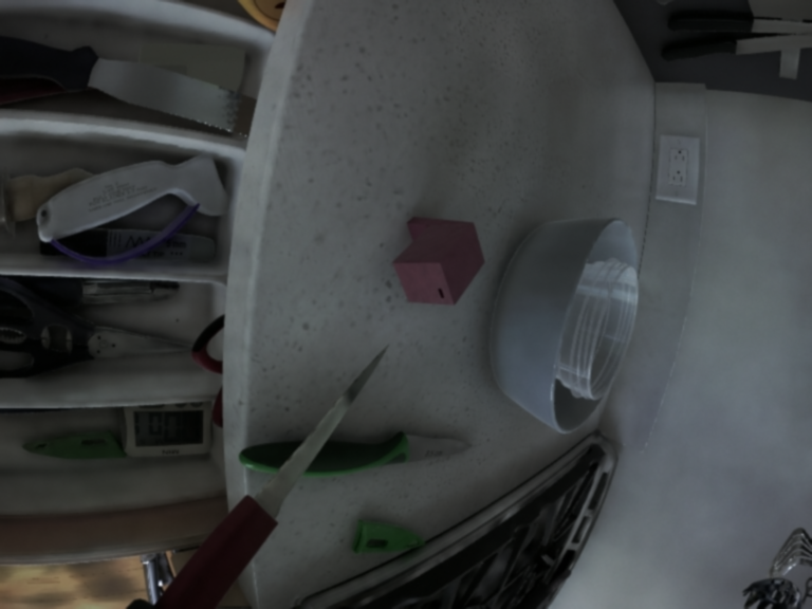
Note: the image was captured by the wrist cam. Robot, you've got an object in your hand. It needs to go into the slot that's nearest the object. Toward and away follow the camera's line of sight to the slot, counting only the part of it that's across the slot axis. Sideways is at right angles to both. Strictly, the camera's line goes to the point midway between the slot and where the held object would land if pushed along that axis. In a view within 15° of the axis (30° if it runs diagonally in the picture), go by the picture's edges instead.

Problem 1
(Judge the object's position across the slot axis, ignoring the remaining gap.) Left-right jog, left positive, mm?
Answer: -4 mm
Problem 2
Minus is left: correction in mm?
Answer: 4 mm
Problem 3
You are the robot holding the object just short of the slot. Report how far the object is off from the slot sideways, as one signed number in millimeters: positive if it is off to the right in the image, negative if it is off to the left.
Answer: -4 mm
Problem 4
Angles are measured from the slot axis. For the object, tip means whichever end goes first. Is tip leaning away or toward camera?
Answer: away
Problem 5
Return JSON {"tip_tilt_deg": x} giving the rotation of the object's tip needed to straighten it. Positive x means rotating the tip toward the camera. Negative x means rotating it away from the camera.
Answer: {"tip_tilt_deg": 3}
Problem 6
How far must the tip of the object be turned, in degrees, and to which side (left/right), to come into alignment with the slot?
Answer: 2 degrees, right
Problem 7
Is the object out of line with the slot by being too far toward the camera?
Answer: No
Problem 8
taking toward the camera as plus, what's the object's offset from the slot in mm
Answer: -5 mm
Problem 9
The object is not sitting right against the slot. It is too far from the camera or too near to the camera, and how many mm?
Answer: Too far from the camera, by 5 mm.
